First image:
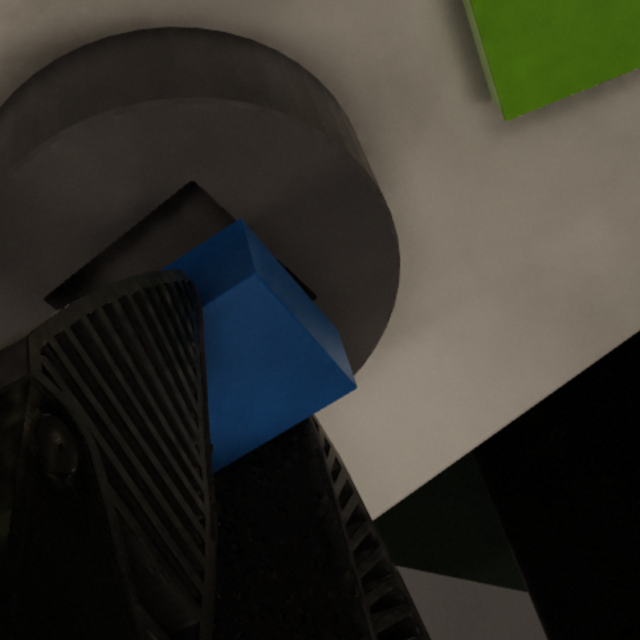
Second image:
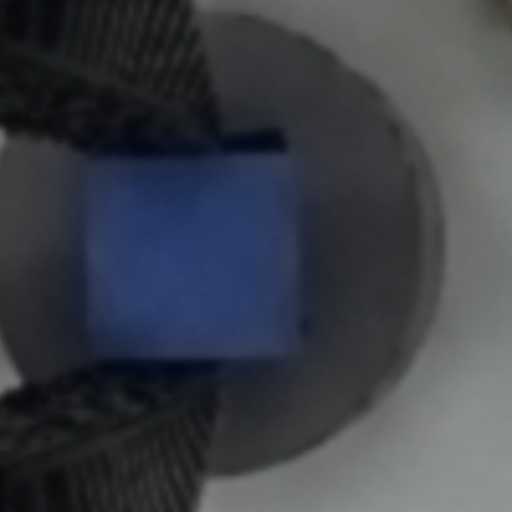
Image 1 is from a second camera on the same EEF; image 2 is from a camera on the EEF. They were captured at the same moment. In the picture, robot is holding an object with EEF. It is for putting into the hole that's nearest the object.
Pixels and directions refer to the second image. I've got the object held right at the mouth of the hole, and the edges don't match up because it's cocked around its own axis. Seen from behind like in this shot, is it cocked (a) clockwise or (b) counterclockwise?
a
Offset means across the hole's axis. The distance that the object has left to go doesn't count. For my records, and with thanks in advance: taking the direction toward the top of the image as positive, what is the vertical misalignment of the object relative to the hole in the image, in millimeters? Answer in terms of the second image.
-1.5 mm
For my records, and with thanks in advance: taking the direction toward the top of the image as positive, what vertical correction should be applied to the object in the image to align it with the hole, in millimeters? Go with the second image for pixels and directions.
+1.5 mm
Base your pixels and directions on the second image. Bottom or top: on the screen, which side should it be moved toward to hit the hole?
top
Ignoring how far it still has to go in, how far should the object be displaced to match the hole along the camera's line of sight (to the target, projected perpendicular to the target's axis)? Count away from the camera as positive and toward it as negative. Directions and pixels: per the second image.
+3.6 mm
